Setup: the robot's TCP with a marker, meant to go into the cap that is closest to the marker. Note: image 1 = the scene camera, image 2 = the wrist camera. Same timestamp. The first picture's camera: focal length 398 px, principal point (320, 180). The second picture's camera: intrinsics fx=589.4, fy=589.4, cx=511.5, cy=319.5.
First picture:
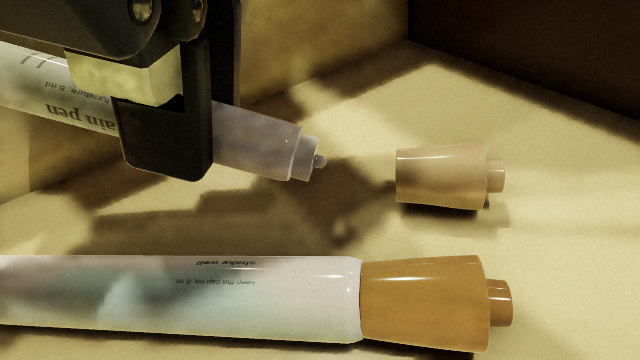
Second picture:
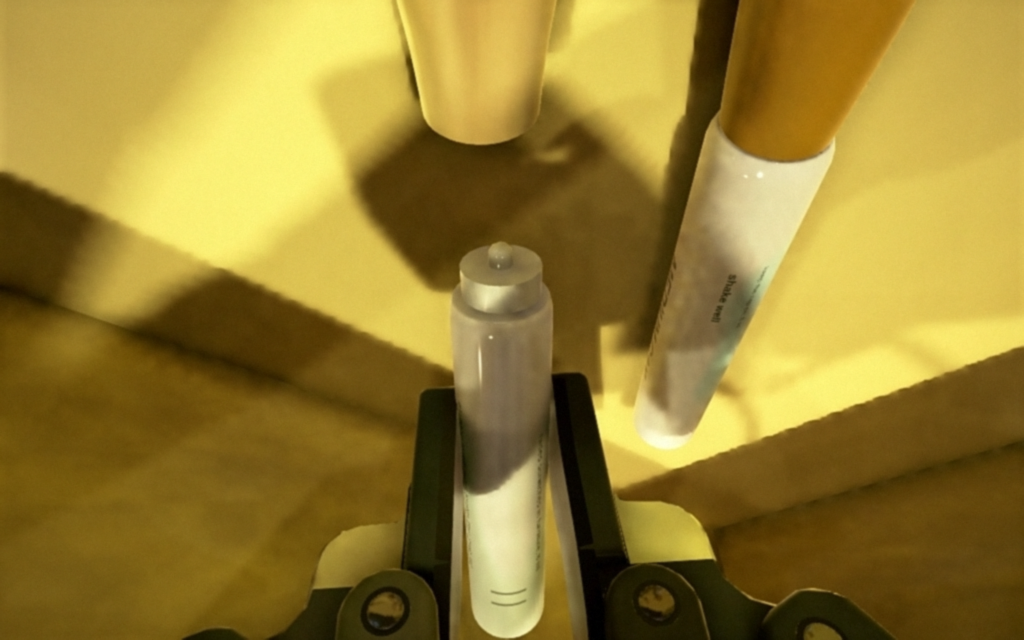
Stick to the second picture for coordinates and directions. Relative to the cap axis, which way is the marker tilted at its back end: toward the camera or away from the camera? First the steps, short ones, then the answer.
Leading end at (500, 243)
50 mm back along its center line: (505, 470)
If it were straight, that would be at (502, 402)
The difference has a component of 73.5 px toward the camera
At about 4.52 px/mm, that's 73.5 / 4.52 = 16.3 mm
Its back end leans asin(16.3 / 50) = 19° that way, so its leading end points away from the camera
=> Toward
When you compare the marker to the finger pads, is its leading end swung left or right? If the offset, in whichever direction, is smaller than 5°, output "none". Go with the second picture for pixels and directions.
none
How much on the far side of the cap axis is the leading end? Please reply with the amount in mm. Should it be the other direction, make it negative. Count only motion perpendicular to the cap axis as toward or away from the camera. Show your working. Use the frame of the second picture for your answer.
The second picture: leading end at (500, 243), cap at (481, 108)
The first picture: leading end at (326, 163), cap at (396, 175)
Let g be the gap along the axis, d the offset away from the second picture's camera, and s the offset to the right in the second picture
s ≈ 2.1 mm
In the second picture it looks 18.5 mm out along the axis: 0.82 g - 0.57 d + 0.01 s = 18.5
In the first picture it looks -3.1 mm across the axis (down is positive): 0.8 d + 0.6 s = -3.1
Solving: g = 18.7 mm, d = -5.4 mm
=> -5.4
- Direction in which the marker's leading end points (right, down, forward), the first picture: [0.96, 0.27, -0.03]
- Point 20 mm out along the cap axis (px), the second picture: (485, 222)
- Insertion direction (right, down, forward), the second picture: [0.01, -0.58, -0.82]
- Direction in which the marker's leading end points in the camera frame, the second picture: [-0.01, -0.81, -0.58]
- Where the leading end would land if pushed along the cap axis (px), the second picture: (499, 135)
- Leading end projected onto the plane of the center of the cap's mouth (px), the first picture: (395, 163)
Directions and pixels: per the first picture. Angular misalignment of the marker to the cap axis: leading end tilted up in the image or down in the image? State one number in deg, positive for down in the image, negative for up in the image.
+15
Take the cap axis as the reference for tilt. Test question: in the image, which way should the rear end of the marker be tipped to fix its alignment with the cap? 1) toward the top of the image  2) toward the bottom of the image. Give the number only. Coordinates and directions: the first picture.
2
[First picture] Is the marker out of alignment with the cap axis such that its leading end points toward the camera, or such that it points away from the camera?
Away
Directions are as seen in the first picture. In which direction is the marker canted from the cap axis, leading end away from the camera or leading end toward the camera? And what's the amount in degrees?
Away, 12°
